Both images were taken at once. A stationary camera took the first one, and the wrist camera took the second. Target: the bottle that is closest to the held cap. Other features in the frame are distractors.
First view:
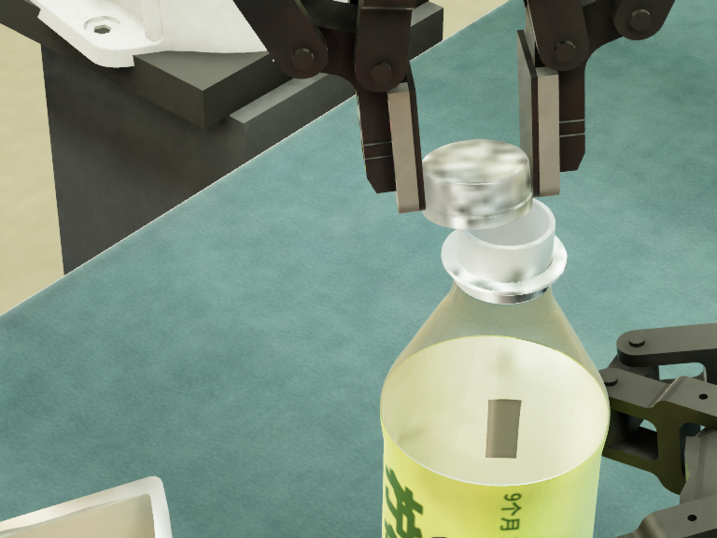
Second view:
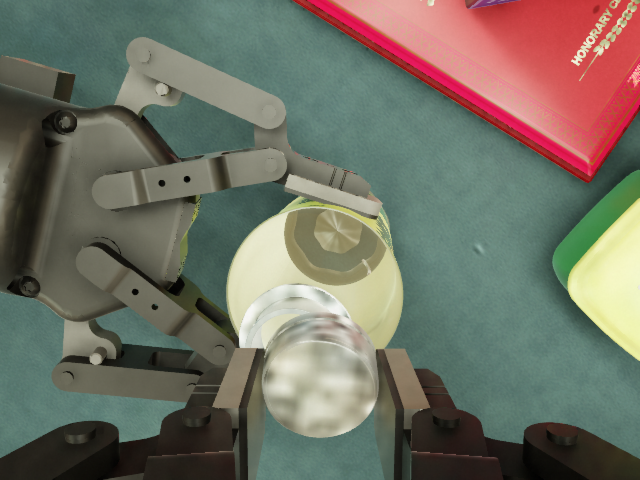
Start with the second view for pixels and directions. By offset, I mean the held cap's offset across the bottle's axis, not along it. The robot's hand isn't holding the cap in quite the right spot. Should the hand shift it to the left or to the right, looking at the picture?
It should shift it to the left.
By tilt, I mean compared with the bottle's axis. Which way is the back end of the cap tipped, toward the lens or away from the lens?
Away from the lens
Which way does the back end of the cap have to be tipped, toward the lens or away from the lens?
Toward the lens
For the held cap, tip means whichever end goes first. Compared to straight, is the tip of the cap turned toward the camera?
Yes
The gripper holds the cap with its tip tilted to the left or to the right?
The tip is tilted to the left.
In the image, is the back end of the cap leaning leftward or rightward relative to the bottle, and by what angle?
Rightward, 6°
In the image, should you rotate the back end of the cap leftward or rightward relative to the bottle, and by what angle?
Leftward, 6°
